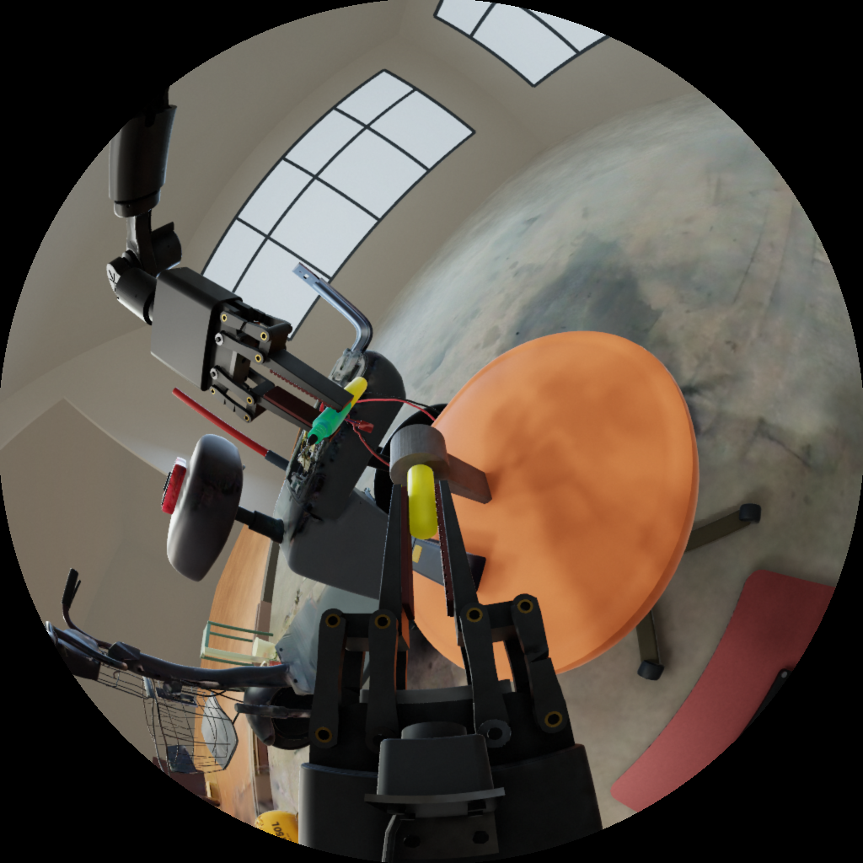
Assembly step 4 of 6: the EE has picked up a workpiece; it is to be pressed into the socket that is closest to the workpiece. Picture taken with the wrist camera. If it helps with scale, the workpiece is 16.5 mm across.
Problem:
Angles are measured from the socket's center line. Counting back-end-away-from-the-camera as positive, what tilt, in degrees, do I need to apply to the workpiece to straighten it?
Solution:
6 degrees

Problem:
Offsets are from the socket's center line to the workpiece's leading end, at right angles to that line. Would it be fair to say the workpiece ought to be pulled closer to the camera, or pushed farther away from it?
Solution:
pushed

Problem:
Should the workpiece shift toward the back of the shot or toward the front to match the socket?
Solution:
Toward the back
